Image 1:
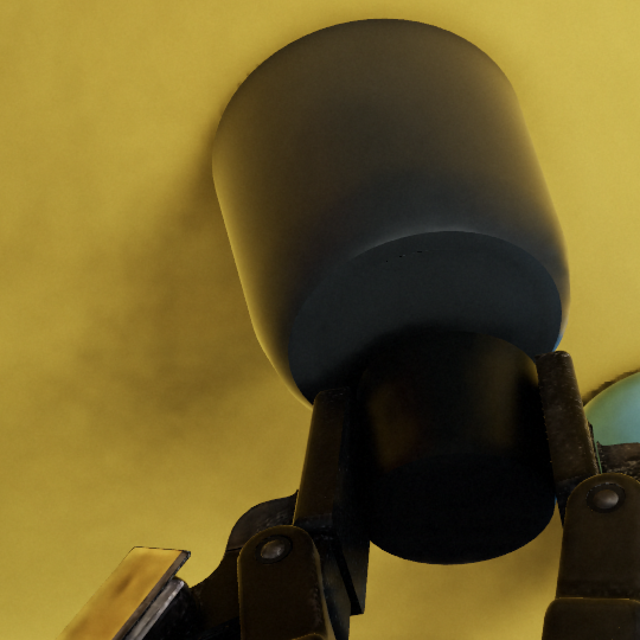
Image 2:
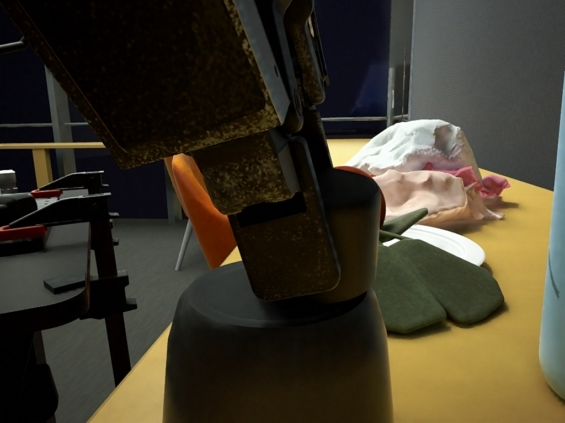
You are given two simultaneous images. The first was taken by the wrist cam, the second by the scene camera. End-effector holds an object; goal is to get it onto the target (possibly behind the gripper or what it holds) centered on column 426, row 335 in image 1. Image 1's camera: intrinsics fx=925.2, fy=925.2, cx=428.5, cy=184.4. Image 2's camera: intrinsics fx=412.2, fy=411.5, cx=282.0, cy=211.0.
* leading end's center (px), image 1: [449, 393]
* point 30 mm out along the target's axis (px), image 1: [460, 453]
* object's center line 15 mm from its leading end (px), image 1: [454, 456]
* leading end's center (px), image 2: [313, 268]
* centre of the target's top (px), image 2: [276, 287]
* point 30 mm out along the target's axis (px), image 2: [274, 191]
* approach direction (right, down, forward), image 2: [0.02, 0.98, 0.21]
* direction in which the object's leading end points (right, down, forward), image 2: [0.00, 0.93, 0.36]
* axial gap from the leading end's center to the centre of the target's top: 6.3 mm
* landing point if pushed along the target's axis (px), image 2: [313, 288]
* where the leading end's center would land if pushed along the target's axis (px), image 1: [442, 371]
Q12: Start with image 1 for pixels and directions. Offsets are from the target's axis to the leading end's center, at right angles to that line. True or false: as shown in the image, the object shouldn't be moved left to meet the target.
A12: False
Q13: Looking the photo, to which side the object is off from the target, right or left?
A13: Right
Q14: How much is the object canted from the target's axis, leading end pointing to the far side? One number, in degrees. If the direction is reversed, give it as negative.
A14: -3
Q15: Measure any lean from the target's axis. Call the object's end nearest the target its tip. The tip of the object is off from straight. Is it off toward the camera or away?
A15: toward
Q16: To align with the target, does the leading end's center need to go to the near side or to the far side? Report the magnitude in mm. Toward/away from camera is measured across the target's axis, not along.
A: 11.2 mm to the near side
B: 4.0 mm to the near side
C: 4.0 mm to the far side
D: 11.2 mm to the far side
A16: A
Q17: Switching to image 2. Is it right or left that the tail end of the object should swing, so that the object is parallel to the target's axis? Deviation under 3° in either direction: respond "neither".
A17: neither
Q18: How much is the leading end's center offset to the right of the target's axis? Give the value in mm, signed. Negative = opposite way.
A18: 11.2
